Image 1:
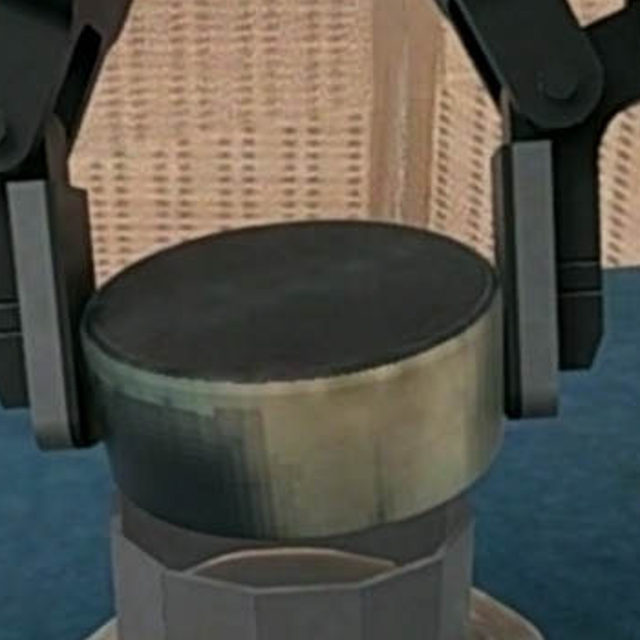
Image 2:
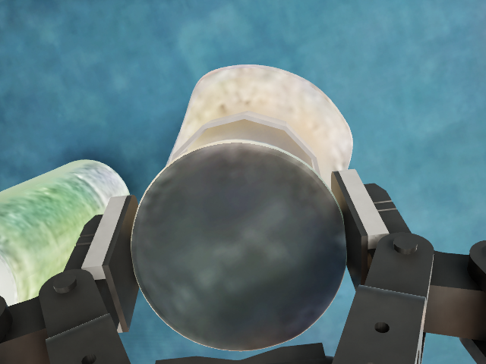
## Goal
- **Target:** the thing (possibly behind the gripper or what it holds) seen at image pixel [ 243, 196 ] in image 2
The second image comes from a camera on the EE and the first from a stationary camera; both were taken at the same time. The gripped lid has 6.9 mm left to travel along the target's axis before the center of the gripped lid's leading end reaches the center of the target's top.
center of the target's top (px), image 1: (290, 505)
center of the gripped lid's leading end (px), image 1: (305, 437)
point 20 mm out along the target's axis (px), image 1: (288, 380)
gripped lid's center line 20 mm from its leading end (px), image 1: (292, 317)
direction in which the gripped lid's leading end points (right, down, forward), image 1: [0.09, 0.84, 0.53]
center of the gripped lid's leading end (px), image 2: (239, 230)
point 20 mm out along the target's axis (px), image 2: (238, 212)
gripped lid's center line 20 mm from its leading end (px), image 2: (238, 245)
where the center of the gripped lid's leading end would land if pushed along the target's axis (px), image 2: (241, 224)
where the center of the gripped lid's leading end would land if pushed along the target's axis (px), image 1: (305, 478)

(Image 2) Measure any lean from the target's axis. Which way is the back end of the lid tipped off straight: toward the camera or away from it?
The back end is tipped toward the camera.

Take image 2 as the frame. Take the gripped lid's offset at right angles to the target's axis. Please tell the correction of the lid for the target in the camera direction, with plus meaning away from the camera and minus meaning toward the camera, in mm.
-9.9 mm

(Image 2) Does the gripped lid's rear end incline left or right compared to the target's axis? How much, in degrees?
right, 3°

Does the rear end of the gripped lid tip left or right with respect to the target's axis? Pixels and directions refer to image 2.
right

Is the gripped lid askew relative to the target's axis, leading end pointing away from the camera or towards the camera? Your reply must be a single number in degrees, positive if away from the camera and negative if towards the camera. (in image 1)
+5

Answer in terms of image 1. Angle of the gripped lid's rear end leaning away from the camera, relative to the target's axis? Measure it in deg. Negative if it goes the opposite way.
-5
